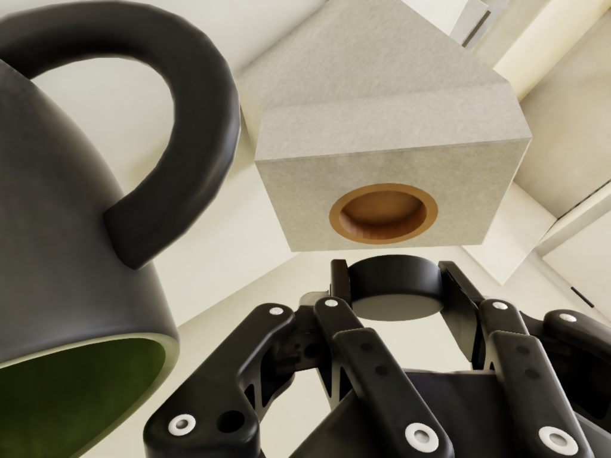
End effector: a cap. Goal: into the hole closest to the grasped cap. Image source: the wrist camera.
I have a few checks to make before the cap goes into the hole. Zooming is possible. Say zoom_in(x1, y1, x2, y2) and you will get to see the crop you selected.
zoom_in(280, 140, 500, 360)
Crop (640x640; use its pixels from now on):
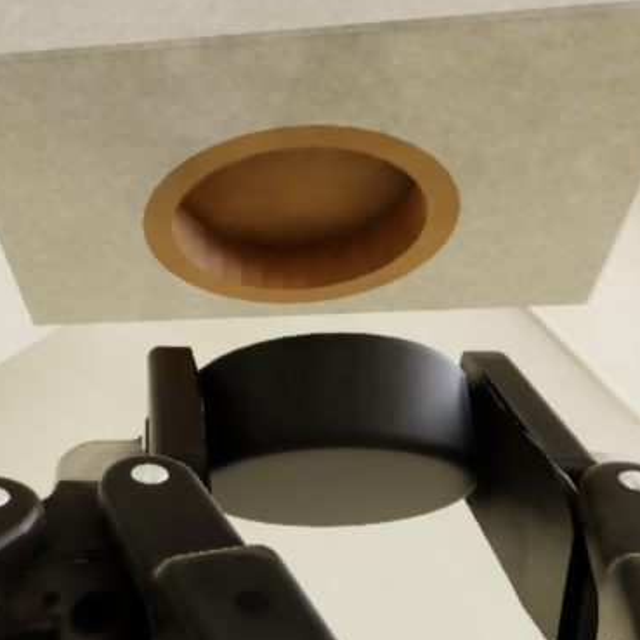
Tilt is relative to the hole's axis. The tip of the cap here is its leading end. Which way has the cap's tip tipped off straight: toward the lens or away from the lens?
Toward the lens, by 4°.
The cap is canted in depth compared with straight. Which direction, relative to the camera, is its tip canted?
Toward the camera
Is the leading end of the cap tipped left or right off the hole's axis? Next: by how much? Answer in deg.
0°
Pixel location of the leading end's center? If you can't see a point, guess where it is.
(321, 386)
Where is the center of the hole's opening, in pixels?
(297, 225)
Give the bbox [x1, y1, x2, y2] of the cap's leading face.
[186, 327, 464, 432]
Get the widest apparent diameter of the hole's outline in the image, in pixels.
255 px
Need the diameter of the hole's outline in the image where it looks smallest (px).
142 px
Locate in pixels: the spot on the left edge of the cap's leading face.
(186, 392)
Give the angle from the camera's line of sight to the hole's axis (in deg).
55°
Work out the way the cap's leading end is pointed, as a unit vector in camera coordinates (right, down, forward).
[0.04, -0.87, 0.49]
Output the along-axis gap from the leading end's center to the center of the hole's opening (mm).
31.4 mm
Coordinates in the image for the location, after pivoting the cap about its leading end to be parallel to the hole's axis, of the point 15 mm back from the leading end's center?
(329, 476)
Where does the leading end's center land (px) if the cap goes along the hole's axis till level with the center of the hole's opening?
(307, 223)
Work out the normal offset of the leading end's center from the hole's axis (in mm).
1.9 mm
